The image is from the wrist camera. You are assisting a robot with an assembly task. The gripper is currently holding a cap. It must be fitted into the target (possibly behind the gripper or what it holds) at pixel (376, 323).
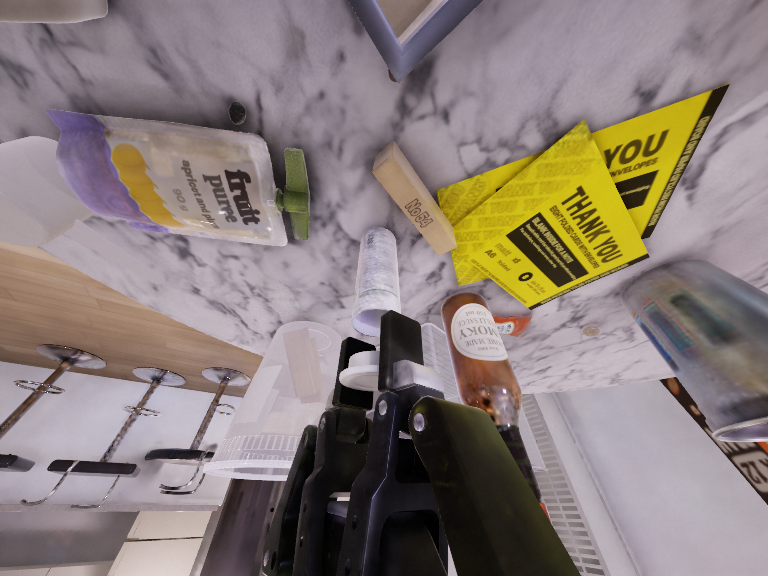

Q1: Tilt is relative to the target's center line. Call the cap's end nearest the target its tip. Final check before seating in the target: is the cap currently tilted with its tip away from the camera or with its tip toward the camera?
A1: It is tilted with its tip 6° toward the camera.
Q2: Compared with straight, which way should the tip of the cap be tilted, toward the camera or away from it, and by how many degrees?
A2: Away from the camera, 6°
